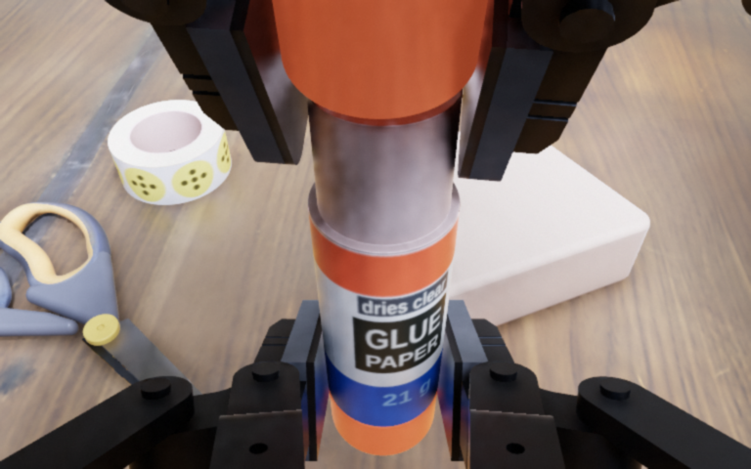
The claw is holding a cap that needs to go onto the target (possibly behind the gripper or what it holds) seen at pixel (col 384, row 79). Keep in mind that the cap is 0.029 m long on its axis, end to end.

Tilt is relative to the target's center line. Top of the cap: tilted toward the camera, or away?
Toward
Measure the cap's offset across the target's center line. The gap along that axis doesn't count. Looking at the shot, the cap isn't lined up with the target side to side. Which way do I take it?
Right
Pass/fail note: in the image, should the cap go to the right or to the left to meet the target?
To the right
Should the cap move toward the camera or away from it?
away
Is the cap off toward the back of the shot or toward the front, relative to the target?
Toward the front
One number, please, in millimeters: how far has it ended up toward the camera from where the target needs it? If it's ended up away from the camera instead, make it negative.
+4 mm
